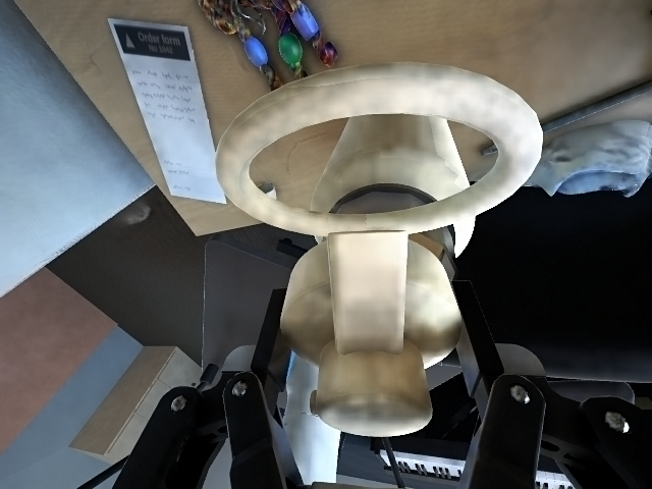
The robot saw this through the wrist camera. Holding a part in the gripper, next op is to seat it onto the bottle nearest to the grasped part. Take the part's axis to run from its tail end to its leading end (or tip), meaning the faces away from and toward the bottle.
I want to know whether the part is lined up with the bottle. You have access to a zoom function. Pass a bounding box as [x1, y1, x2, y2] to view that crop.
[210, 160, 510, 460]
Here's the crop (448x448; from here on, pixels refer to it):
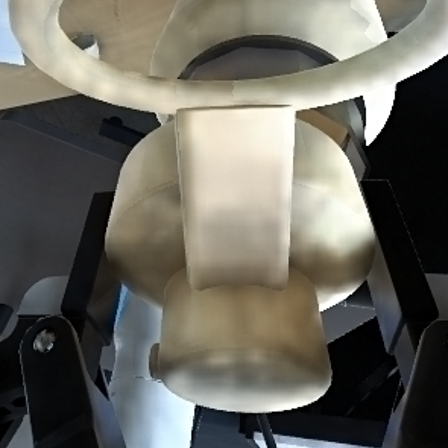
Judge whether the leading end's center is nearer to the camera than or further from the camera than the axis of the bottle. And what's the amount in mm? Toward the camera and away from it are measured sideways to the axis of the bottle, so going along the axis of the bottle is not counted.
Further, 4.5 mm
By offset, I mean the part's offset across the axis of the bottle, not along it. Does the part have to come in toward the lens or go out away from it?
in
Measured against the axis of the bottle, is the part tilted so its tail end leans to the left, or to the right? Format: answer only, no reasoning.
Right
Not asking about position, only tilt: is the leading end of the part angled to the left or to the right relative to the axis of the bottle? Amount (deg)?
Left, 7.8 degrees
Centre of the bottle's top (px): [257, 174]
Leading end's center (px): [232, 196]
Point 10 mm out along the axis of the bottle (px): [255, 199]
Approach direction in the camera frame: [0.21, -0.64, 0.74]
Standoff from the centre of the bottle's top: 6.0 mm
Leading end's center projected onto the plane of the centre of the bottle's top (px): [234, 181]
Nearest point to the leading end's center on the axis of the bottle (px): [256, 189]
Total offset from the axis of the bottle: 8.1 mm
